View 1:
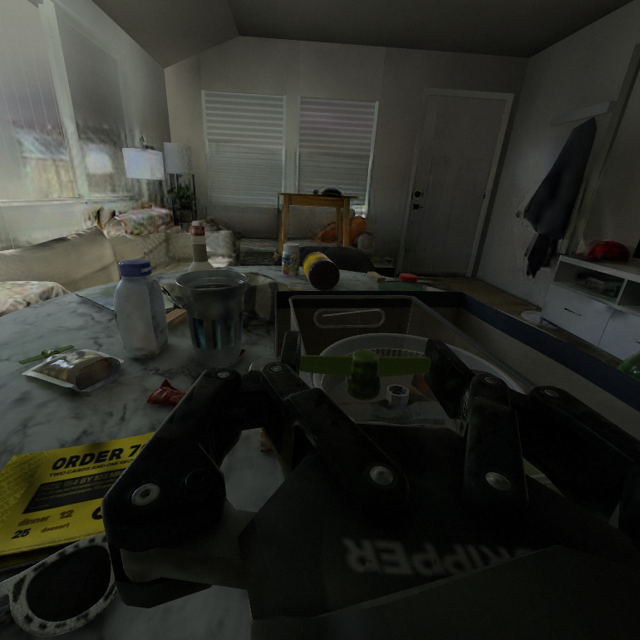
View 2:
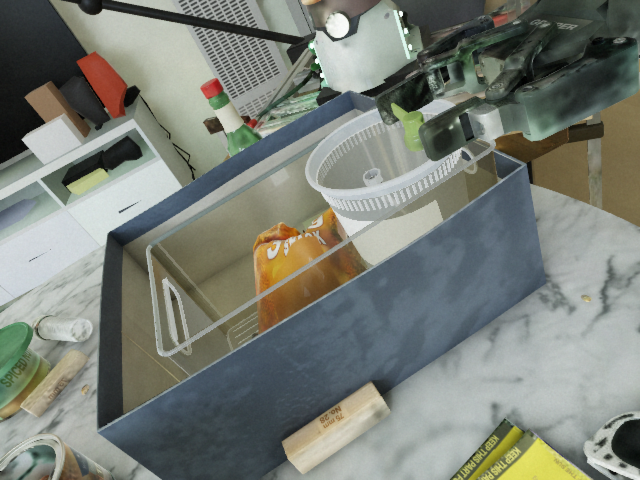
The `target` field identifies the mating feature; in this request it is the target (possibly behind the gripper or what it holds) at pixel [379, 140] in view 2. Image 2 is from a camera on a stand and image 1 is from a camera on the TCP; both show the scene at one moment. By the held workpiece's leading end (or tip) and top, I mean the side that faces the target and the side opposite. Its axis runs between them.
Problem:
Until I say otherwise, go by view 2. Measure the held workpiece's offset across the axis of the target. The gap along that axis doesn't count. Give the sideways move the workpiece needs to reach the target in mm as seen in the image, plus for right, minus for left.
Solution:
-24.4 mm
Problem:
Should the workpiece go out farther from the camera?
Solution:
Yes
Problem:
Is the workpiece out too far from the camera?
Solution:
No
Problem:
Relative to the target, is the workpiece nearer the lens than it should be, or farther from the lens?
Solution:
Nearer
